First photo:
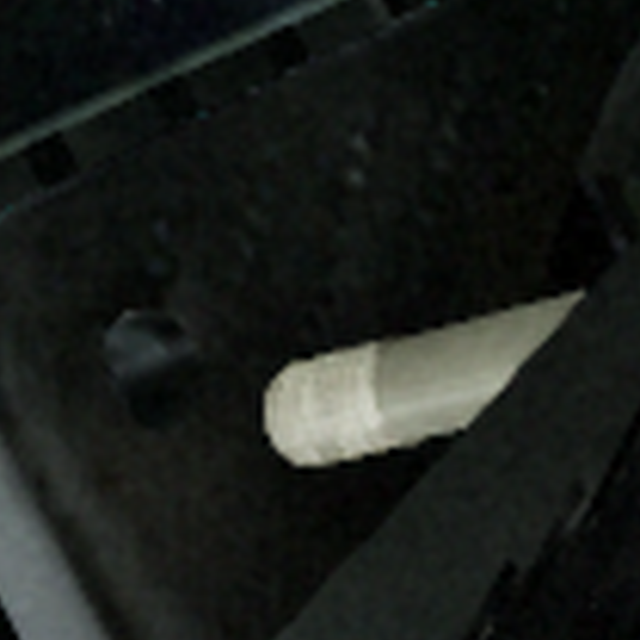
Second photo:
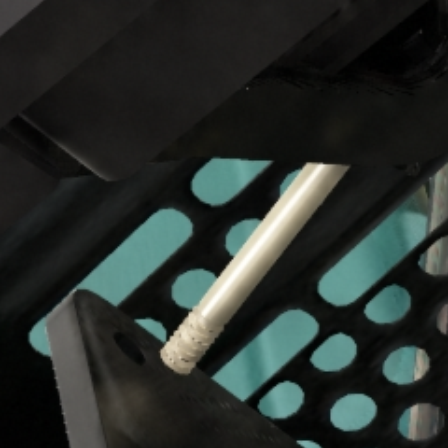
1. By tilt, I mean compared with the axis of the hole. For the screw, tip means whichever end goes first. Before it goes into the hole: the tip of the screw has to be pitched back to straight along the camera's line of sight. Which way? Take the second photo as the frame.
Toward the lens
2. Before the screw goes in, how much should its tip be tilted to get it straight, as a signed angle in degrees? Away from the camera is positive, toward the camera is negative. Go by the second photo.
-12°
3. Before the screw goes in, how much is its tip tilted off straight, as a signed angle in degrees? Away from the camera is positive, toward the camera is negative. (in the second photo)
+12°
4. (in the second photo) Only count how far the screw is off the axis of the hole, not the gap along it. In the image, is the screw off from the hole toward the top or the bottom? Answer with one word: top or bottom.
bottom
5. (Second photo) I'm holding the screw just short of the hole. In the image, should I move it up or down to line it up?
up
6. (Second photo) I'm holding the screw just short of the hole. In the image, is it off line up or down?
down
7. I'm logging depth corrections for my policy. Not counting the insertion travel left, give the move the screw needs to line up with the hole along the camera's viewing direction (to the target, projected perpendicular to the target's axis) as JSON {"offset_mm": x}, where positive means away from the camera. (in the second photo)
{"offset_mm": 2.0}
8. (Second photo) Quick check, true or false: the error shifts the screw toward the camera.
True
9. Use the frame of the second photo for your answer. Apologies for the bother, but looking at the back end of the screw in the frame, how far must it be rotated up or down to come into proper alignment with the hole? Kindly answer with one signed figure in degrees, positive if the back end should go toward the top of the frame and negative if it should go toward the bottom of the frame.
-9°
